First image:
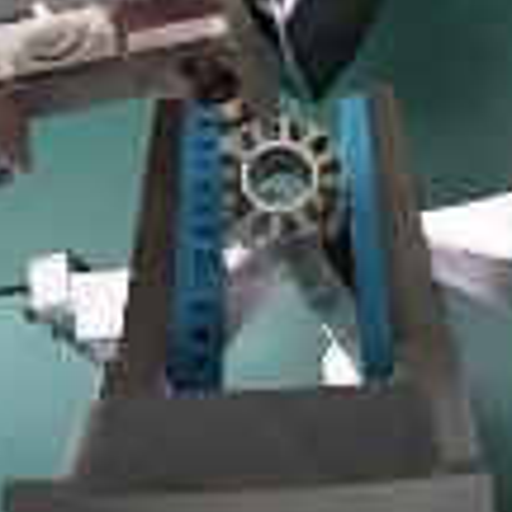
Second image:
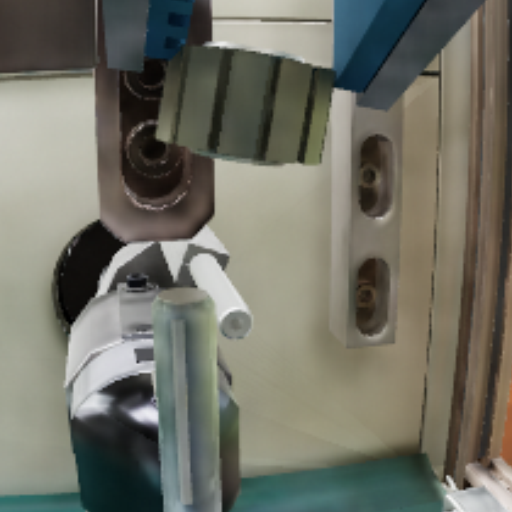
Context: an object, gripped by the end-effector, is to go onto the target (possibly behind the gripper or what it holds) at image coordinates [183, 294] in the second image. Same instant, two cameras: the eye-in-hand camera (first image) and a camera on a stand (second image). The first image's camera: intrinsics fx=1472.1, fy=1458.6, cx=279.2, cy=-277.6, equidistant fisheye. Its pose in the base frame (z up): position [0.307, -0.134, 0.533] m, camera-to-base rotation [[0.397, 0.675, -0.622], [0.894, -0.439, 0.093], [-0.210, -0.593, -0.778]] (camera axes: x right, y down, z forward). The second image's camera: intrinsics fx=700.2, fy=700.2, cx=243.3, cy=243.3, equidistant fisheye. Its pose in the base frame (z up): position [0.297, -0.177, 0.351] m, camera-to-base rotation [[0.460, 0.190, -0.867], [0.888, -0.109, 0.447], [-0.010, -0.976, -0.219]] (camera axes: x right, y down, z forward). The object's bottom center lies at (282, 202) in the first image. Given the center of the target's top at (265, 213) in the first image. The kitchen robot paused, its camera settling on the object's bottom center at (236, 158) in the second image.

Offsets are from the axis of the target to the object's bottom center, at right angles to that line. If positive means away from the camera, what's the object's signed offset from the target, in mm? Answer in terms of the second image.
-3.9 mm

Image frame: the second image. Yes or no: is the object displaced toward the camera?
Yes

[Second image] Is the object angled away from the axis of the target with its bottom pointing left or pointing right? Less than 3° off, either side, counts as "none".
left

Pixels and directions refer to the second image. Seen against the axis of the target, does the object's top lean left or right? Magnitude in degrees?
10° right
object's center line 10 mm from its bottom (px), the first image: (280, 178)
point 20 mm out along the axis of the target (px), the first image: (232, 169)
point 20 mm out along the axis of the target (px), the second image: (178, 117)
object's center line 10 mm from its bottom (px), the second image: (252, 63)
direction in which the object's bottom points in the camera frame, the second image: [-0.16, 0.97, 0.20]
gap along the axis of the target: 15.8 mm
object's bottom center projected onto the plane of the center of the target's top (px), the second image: (238, 303)
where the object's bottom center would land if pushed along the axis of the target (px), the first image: (305, 235)

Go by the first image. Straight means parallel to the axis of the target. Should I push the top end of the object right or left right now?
Left

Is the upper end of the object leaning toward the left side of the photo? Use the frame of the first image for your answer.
No
